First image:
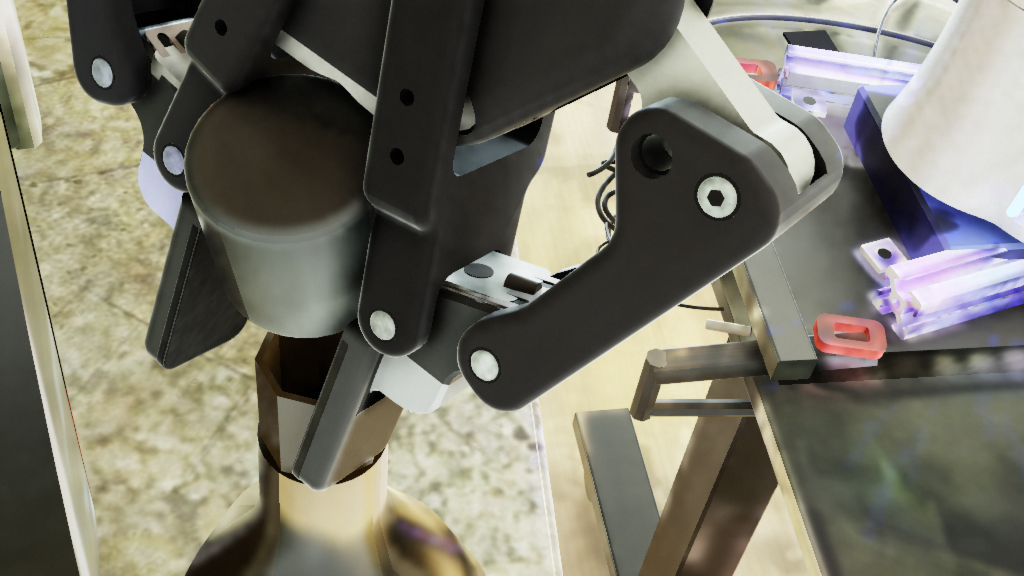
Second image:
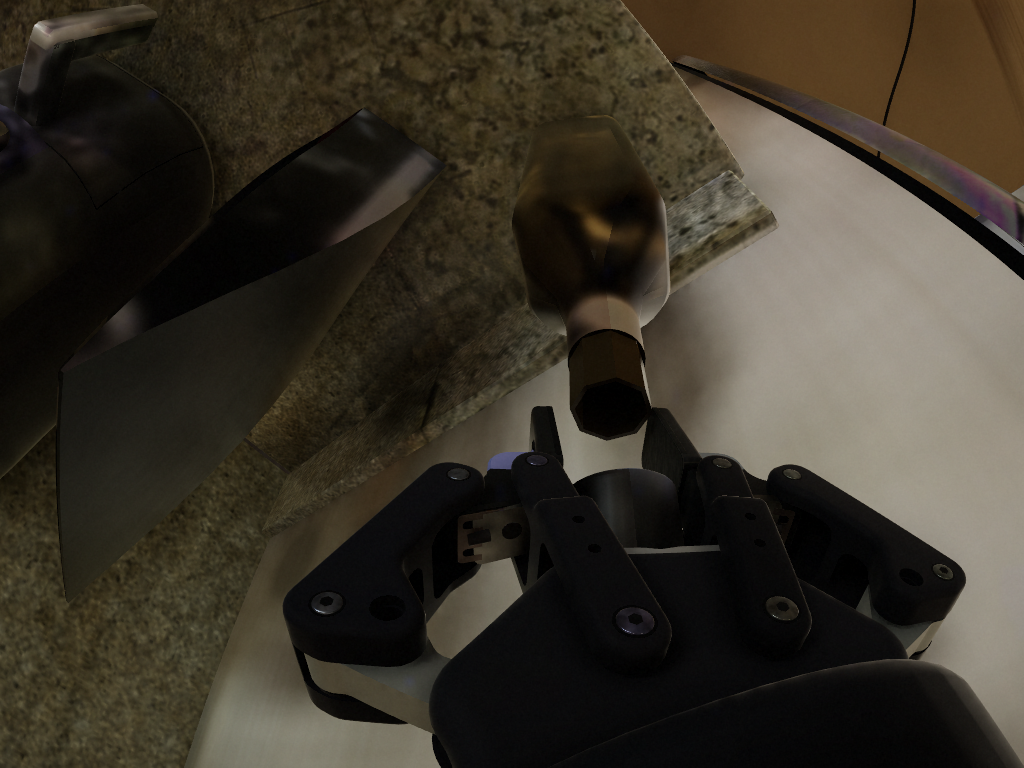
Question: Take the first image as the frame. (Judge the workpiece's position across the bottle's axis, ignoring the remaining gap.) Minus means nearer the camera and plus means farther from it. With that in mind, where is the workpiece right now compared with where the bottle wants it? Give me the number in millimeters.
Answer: -3.2 mm

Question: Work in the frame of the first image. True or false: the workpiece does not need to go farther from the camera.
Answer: False

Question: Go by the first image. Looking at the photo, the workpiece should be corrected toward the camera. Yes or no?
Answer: No

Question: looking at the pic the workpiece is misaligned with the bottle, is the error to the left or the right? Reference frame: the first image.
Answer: to the left

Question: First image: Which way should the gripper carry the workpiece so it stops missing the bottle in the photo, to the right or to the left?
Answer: It should carry it to the right.

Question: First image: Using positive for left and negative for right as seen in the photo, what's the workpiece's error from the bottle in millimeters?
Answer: +1.8 mm

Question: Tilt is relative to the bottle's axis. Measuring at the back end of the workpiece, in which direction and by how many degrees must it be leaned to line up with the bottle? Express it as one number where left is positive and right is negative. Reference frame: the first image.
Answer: -6.0°

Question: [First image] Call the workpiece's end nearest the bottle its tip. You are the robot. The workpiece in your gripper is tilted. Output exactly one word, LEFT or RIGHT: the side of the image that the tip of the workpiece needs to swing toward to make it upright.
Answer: LEFT

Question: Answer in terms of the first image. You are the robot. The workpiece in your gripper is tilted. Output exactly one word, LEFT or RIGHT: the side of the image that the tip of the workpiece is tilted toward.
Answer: RIGHT

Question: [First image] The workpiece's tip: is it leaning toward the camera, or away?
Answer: away

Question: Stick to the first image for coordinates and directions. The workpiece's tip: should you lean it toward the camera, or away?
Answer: toward

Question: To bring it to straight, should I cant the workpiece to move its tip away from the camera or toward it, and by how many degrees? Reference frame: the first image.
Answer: Tip toward the camera, 11.7°
